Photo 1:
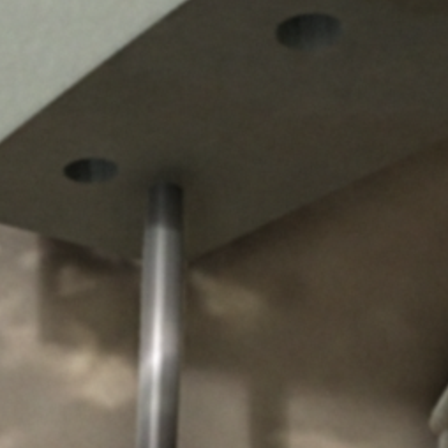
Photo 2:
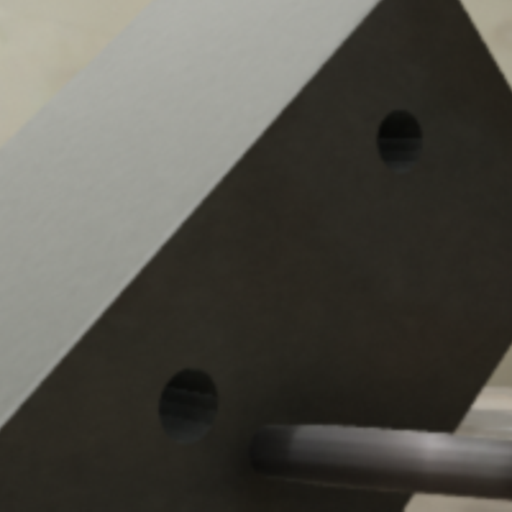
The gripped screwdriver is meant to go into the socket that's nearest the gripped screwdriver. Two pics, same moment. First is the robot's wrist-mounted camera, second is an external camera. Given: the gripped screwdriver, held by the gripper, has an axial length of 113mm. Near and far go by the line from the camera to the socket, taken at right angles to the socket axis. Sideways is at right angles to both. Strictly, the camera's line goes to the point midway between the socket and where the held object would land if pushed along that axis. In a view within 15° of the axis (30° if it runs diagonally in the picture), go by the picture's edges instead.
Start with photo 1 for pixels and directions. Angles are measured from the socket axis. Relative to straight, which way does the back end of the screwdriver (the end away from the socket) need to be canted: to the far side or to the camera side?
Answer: Far side
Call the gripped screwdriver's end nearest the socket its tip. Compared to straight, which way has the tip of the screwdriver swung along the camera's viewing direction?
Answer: Away from the camera
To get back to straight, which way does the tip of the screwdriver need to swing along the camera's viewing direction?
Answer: Toward the camera
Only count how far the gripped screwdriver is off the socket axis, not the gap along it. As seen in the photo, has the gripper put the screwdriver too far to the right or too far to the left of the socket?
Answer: It has put it too far to the right.
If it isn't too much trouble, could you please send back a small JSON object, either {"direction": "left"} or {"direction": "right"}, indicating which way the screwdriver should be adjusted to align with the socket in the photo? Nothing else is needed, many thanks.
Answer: {"direction": "left"}
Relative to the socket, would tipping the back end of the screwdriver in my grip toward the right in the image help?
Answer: Yes
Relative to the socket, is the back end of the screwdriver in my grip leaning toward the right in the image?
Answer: No
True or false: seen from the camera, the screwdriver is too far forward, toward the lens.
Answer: False
